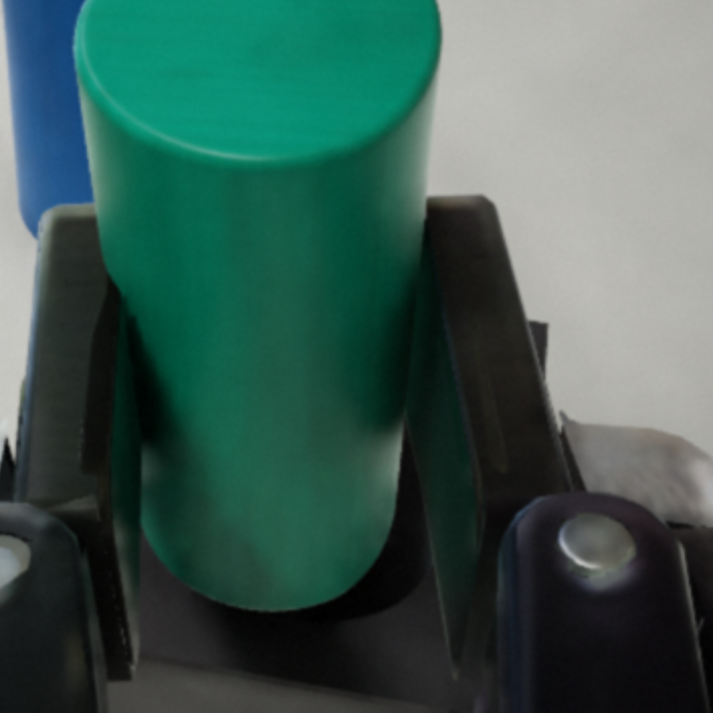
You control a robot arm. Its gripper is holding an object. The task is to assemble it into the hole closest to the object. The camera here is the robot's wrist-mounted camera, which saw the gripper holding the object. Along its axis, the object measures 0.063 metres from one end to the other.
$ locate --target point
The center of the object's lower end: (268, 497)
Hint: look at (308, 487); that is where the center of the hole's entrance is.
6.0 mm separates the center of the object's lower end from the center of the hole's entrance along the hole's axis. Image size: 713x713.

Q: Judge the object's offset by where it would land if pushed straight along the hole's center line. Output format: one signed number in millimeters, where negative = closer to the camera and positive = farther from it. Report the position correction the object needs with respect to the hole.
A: 6.1

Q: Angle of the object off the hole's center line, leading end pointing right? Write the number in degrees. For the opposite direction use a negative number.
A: 5

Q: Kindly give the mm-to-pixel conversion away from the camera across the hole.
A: 7.5

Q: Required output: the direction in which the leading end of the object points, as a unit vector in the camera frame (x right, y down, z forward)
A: [0.05, 0.63, 0.78]

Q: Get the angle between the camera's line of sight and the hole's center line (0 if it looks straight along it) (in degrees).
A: 34 degrees

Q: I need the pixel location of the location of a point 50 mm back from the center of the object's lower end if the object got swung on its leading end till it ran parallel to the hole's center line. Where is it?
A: (312, 156)

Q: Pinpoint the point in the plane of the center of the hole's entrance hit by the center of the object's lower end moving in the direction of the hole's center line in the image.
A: (264, 527)

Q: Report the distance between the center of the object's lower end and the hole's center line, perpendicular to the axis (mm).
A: 7.3 mm
